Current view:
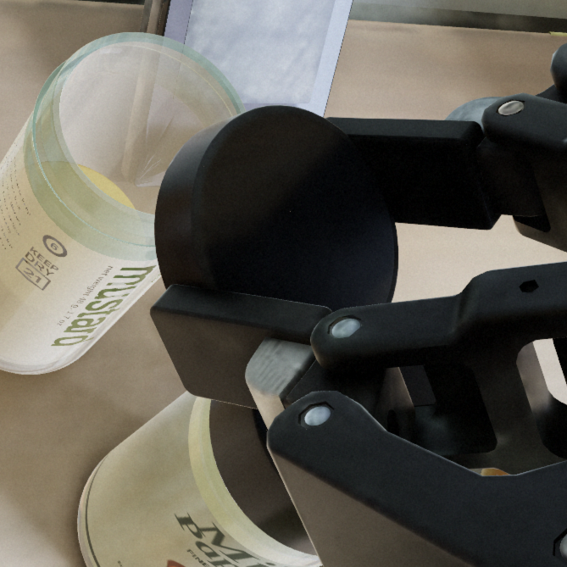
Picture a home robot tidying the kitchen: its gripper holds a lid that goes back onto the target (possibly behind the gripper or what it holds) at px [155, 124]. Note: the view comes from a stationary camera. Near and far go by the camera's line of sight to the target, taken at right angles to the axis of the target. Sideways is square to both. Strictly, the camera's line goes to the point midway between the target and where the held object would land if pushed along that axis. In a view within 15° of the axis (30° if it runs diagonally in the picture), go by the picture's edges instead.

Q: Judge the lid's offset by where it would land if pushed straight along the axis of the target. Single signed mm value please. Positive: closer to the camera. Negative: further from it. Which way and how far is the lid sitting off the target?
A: 14

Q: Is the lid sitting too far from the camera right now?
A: No

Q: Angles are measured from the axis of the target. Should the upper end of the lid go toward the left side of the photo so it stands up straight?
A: Yes

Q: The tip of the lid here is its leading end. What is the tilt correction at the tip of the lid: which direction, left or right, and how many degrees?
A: Right, 16°

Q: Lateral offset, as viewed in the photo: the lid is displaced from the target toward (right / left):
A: Right

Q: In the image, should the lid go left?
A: Yes
